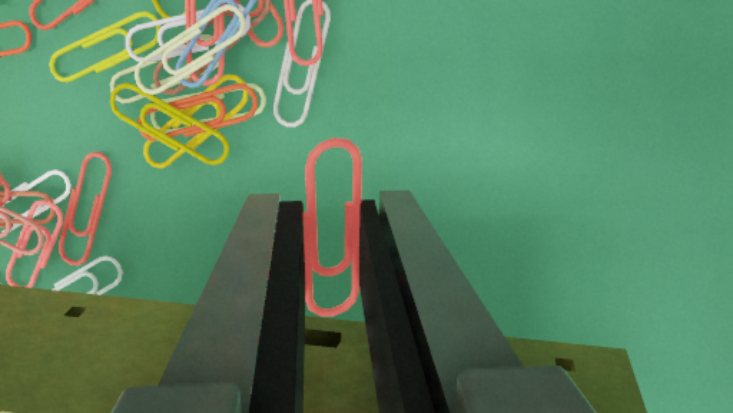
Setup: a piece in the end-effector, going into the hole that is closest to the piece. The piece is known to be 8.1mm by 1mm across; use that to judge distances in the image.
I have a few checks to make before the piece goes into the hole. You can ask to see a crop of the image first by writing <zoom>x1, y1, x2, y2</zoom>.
<zoom>170, 90, 490, 410</zoom>
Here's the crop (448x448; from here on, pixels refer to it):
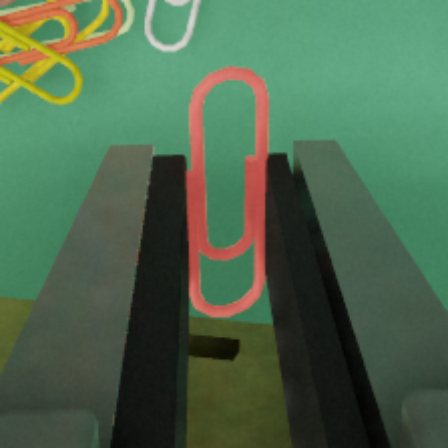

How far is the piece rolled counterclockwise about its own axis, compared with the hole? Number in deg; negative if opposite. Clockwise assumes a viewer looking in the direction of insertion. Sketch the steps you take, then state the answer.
Across its leading end, its midline runs from (200, 321) to (255, 309)
Matched to the hole, that would run from (200, 311) to (256, 318)
So it's rolled about 29° counterclockwise
Final answer: 29

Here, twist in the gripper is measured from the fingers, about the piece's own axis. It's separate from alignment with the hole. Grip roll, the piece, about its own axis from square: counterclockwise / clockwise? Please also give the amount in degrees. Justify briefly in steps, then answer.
Across its leading end, its midline runs from (200, 321) to (255, 309)
Square in the fingers, that would run from (199, 316) to (257, 314)
So it's rolled about 15° counterclockwise
Final answer: 15° counterclockwise

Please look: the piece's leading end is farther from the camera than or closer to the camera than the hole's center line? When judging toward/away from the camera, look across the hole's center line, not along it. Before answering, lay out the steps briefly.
Leading end at (228, 315), hole at (191, 345)
Gap along the axis ≈ 5.9 mm
Pushed straight in, it lands at (229, 361)
Its miss has a component of 18.4 px closer to the camera
Scale that way ≈ 6.04 px/mm
Offset = 18.4 / 6.04 = 3.0 mm
Final answer: Closer

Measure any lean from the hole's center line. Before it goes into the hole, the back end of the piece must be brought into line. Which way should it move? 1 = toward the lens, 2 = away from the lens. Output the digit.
2

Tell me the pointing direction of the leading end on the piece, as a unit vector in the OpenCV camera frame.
[-0.02, 0.85, 0.52]

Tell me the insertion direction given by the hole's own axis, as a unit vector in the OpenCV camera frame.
[-0.01, 0.90, 0.44]

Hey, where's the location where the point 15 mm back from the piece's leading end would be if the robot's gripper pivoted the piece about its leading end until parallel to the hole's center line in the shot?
(225, 184)
